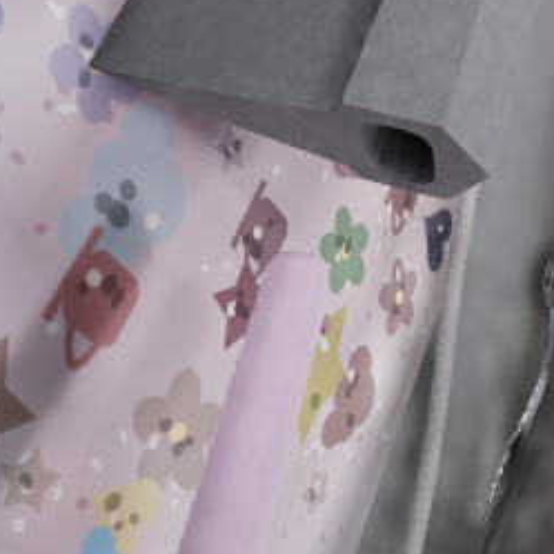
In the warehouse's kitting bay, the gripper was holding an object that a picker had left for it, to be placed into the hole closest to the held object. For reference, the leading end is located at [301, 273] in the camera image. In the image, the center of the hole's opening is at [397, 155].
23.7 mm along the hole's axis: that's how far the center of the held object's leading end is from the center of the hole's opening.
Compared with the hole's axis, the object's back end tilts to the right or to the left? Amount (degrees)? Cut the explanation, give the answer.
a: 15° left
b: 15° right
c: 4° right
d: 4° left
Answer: c
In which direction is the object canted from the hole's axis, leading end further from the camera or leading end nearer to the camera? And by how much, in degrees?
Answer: further, 19°
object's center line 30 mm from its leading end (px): [249, 449]
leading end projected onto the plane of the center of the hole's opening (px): [353, 140]
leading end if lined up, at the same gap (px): [349, 290]
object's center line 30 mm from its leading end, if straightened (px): [228, 458]
